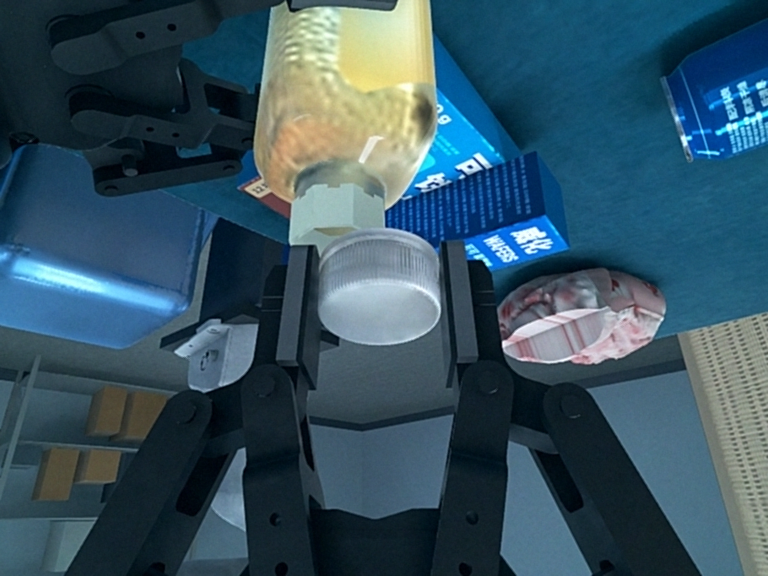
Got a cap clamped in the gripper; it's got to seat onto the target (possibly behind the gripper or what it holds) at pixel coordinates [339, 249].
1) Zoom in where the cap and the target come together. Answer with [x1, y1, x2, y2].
[250, 130, 530, 410]
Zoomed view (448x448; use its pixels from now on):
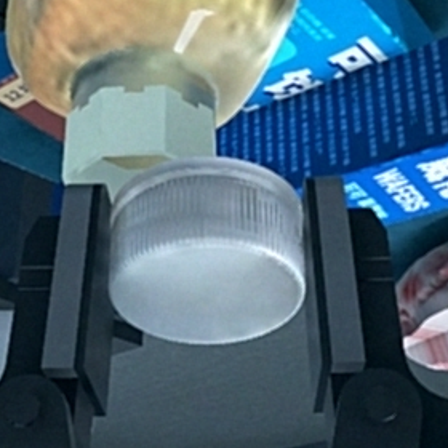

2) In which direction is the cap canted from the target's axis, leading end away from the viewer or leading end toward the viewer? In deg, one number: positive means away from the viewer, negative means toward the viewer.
10

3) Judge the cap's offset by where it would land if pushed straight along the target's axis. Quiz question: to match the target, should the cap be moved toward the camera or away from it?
Away from it

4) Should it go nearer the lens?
No

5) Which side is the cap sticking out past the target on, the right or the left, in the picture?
right

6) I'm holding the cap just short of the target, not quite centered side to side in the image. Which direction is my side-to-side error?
Rightward.

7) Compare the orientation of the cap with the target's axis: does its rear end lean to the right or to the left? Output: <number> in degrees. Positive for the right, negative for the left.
-1

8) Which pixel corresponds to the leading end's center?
[207, 219]

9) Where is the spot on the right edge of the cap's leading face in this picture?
[302, 222]

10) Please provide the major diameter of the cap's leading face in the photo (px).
193 px

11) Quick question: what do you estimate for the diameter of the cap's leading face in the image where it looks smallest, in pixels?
118 px

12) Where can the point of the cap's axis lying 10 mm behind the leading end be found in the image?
[207, 262]

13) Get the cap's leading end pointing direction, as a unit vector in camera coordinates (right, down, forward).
[-0.01, -0.82, 0.58]

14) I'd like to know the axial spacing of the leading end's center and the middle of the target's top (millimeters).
7.4 mm

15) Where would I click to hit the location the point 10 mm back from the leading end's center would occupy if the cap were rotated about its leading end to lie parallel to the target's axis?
[207, 267]
